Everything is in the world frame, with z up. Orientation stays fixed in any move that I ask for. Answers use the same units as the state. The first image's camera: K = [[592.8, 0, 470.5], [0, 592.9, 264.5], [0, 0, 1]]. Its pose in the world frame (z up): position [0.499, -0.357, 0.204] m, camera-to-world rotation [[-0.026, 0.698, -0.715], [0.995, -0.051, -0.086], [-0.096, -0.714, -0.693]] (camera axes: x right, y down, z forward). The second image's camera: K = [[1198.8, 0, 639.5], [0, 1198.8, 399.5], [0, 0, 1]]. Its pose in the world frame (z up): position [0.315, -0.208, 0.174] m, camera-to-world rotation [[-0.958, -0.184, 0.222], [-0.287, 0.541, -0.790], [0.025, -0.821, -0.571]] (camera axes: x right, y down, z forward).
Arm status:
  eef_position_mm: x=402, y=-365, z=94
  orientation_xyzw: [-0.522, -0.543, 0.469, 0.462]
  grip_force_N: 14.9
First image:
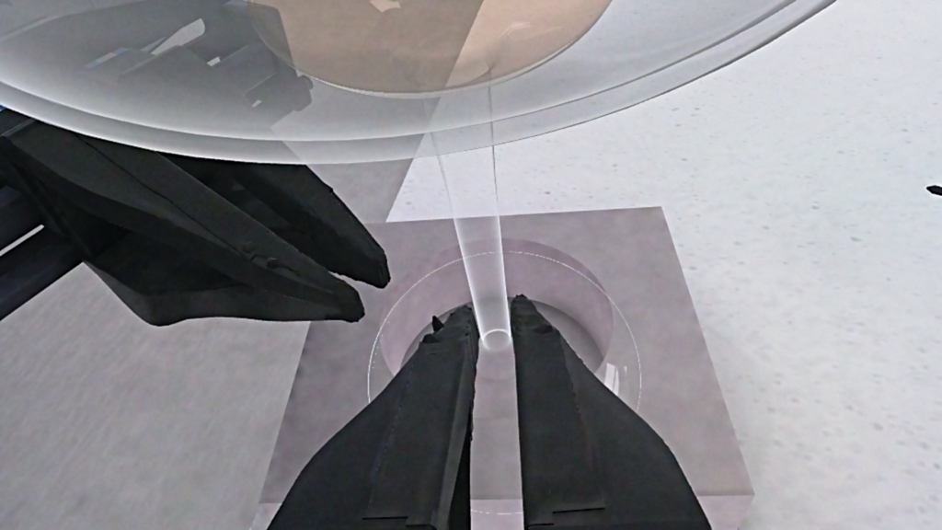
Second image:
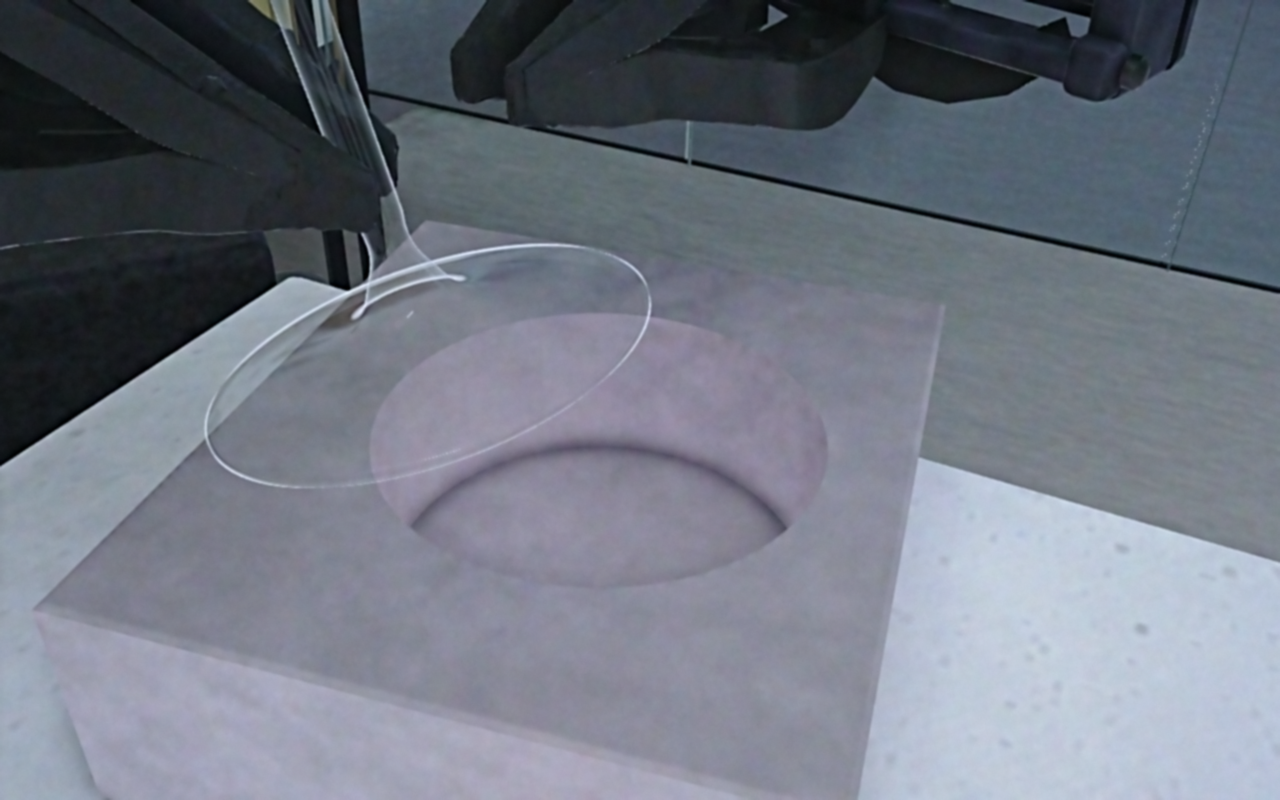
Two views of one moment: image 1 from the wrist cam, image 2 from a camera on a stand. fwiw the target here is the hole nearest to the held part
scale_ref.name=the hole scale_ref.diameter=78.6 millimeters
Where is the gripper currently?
x=402, y=-365, z=94
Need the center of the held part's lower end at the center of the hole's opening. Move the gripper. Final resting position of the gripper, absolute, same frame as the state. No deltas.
x=372, y=-368, z=84
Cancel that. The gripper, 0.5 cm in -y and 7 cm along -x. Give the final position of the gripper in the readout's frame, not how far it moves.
x=332, y=-370, z=94
